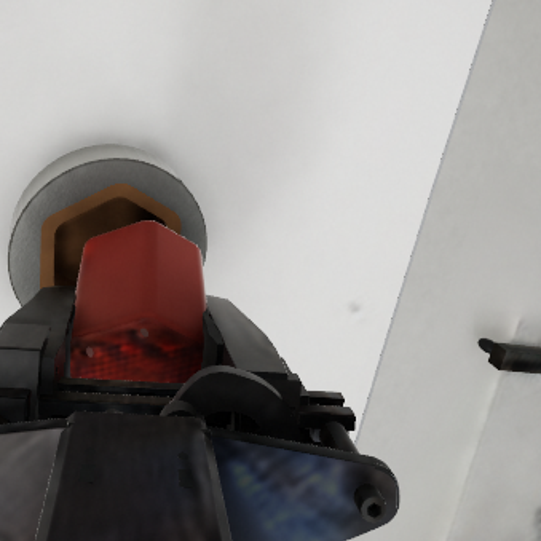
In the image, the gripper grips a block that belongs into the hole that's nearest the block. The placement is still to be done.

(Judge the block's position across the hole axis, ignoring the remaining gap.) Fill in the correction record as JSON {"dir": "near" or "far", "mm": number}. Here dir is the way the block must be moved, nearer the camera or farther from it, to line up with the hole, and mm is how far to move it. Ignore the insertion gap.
{"dir": "near", "mm": 3.2}

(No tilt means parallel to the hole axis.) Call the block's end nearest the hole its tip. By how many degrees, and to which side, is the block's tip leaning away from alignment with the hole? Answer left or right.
17 degrees, right

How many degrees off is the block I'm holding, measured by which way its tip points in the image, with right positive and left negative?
17°

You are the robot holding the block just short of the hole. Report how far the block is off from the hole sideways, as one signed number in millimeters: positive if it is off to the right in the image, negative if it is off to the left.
+8.5 mm

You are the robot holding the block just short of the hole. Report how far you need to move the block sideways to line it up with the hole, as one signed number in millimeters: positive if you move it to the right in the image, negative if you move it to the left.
-8.5 mm

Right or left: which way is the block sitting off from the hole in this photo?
right

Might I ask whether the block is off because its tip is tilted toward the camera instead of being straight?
Yes

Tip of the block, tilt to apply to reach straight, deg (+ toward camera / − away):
-10°
